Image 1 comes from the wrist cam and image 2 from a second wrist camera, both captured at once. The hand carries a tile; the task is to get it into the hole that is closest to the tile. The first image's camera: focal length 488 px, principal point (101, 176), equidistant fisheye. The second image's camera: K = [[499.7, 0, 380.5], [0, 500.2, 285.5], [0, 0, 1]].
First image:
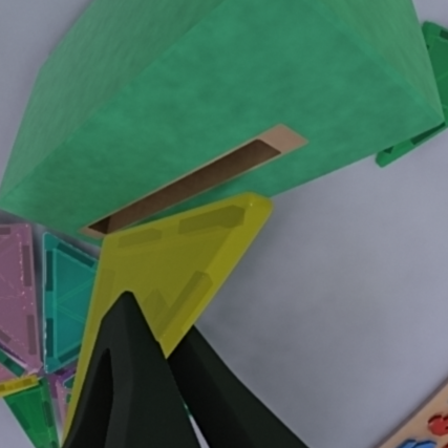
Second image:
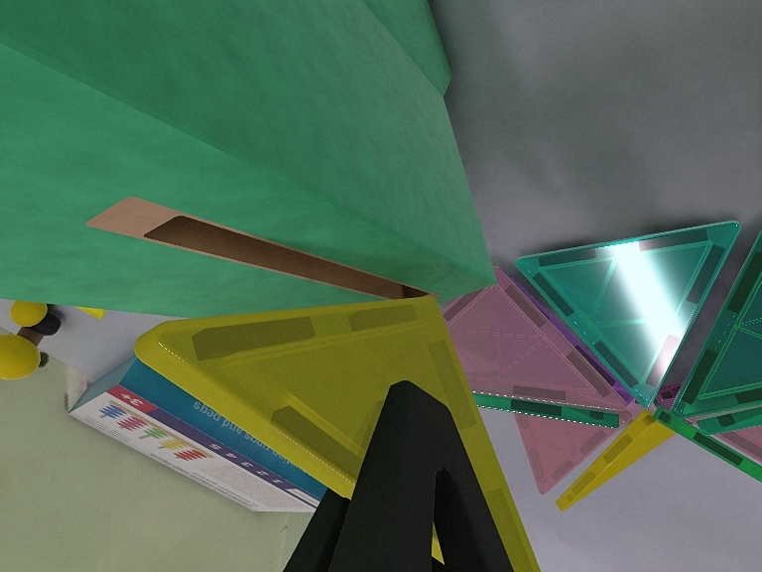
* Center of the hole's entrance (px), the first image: (164, 198)
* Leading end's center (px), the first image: (168, 221)
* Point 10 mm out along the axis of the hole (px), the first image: (159, 234)
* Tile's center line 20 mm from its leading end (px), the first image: (154, 302)
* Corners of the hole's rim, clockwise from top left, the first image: (86, 227), (258, 138), (282, 152), (106, 234)
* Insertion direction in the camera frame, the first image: [0.19, -0.87, 0.45]
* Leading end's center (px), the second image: (332, 309)
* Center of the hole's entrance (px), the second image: (333, 274)
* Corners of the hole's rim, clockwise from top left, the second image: (140, 236), (179, 214), (430, 293), (405, 302)
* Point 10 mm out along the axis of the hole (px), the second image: (343, 326)
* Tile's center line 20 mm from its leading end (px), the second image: (370, 420)
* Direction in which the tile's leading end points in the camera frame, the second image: [-0.34, -0.92, 0.18]
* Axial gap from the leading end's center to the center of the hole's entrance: 0.007 m
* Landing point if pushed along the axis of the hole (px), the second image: (325, 271)
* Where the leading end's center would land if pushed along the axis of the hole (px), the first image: (172, 195)

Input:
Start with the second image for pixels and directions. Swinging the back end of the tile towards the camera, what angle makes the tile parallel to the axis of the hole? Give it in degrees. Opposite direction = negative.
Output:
+4

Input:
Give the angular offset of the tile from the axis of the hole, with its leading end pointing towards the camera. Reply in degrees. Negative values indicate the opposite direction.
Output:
+4

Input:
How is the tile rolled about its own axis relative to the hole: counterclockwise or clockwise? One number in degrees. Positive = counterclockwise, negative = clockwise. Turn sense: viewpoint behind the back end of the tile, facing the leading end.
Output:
+5

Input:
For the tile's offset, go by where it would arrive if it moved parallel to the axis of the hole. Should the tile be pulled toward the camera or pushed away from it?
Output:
pushed

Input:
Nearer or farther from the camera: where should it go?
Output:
farther

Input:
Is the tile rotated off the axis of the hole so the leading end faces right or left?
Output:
Left

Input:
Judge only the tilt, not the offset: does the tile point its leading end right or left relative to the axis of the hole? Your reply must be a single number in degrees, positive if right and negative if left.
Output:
-8

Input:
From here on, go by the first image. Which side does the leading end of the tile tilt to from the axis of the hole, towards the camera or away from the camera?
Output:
Towards

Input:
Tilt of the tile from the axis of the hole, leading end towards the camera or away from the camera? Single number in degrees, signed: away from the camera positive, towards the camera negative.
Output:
-9
